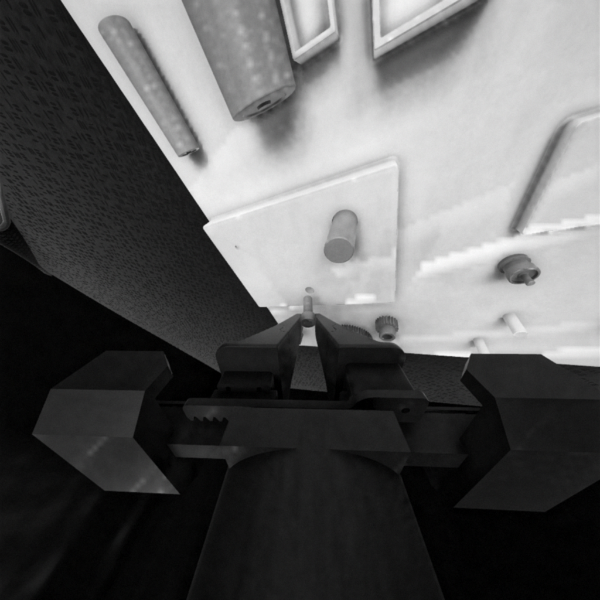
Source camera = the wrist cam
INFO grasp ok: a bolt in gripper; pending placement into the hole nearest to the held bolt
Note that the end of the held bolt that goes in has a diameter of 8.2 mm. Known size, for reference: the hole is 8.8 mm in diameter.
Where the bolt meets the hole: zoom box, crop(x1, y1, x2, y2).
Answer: crop(260, 230, 360, 330)
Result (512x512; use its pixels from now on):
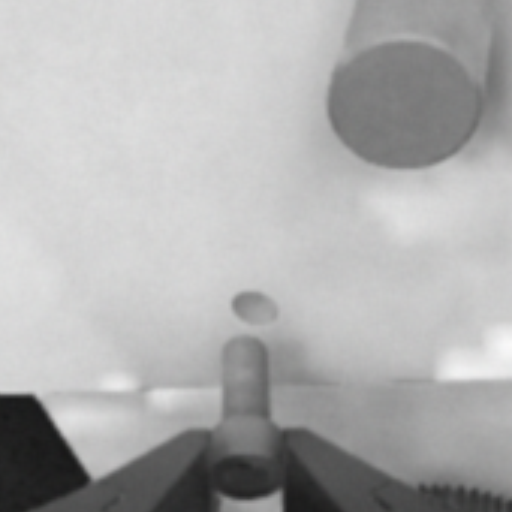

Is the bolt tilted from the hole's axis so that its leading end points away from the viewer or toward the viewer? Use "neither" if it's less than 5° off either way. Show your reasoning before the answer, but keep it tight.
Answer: If it were straight, the bolt would be seen about 49° from end-on
It's seen about 46° from end-on
Its back end leans 49 - 46 = 3° toward the viewer, so its leading end points away from the viewer
Answer: neither

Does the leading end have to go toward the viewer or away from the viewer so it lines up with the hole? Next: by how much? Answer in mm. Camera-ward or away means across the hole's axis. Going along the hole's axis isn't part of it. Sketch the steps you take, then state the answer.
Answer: Leading end at (244, 351), hole at (254, 309)
Gap along the axis ≈ 12.9 mm
Pushed straight in, it lands at (260, 302)
Its miss has a component of 8.2 px toward the viewer
Scale that way ≈ 3.65 px/mm
Offset = 8.2 / 3.65 = 2.2 mm
Answer: 2.2 mm away

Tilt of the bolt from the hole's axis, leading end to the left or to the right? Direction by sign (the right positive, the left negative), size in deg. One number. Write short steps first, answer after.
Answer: Leading end at (244, 351)
20 mm back along its center line: (246, 437)
If it were straight, that would be at (216, 436)
The difference has a component of 28.3 px to the right
At about 6.0 px/mm, that's 28.3 / 6.0 = 4.7 mm
Its back end leans asin(4.7 / 20) = 14° that way, so its leading end points to the left
Answer: -14
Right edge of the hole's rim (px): (277, 316)
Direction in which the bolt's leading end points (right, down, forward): [0.02, -0.73, 0.69]
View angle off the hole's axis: 46°
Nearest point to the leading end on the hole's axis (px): (239, 357)
